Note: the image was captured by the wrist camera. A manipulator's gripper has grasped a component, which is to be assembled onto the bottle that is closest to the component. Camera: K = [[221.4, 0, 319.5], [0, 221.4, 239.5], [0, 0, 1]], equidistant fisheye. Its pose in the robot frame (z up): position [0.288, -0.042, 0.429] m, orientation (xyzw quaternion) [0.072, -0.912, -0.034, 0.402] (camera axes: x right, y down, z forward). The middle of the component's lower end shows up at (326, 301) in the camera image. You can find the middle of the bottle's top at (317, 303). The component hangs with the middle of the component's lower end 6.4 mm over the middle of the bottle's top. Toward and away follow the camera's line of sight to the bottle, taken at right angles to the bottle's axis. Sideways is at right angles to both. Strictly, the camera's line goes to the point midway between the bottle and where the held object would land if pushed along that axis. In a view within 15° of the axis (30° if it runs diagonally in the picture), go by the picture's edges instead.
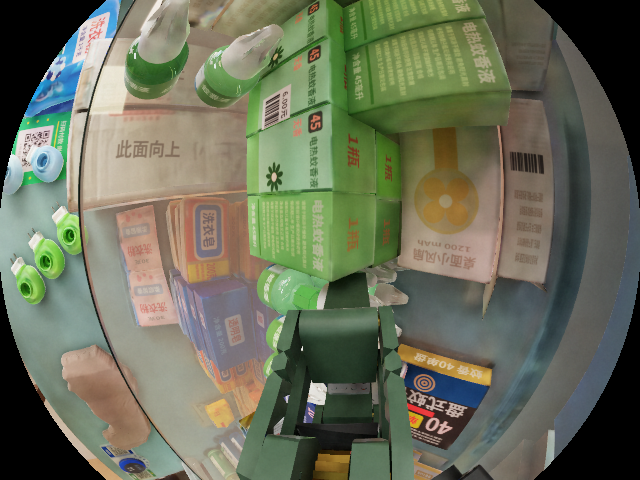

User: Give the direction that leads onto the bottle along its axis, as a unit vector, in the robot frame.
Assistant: [0.00, 0.00, -1.00]
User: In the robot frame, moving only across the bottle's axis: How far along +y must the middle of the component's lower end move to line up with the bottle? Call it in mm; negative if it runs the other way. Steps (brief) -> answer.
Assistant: Move down in the image ≈ 3.9 mm, along [0.35, 0.94, 0.00]
Move farther from the camera ≈ 0.1 mm, along [-0.94, 0.35, 0.00]
y: 3.9 × 0.94 + 0.1 × 0.35 = 3.7 mm
So: 3.7
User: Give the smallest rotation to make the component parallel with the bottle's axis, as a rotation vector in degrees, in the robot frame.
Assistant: [-5, 12, 0]
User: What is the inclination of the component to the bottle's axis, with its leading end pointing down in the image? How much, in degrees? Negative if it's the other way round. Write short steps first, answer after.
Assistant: Leading end at (326, 301)
10 mm back along its center line: (339, 303)
If it were straight, that would be at (337, 305)
The difference has a component of 2.2 px up in the image
At about 1.44 px/mm, that's 2.2 / 1.44 = 1.5 mm
Its back end leans asin(1.5 / 10) = 9° that way, so its leading end points down in the image
So: 9
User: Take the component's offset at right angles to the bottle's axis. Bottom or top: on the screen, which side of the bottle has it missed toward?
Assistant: top
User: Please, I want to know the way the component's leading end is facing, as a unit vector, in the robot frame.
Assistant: [0.20, 0.09, -0.98]
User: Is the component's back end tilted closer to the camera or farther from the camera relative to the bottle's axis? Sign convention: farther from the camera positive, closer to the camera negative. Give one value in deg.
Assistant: 9
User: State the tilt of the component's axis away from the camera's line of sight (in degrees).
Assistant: 63
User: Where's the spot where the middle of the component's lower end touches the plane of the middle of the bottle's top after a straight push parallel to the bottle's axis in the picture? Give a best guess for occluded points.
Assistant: (319, 298)
